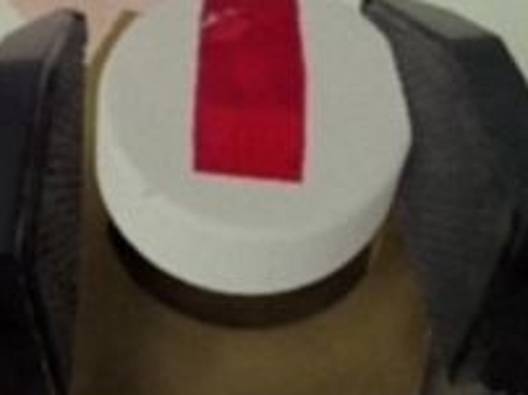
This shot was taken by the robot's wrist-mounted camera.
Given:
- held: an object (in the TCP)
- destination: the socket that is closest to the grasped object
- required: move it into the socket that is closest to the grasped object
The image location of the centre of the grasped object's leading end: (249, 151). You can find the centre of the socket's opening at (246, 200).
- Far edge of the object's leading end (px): (267, 34)
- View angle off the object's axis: 30°
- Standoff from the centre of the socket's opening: 12.4 mm
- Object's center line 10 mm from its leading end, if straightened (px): (256, 101)
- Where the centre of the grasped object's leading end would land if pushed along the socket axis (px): (240, 203)
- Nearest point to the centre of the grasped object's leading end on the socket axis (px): (255, 148)

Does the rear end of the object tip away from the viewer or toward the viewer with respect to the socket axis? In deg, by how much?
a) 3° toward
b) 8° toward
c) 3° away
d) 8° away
b

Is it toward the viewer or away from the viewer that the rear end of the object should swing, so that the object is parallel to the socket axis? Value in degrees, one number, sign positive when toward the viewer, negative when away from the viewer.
-8
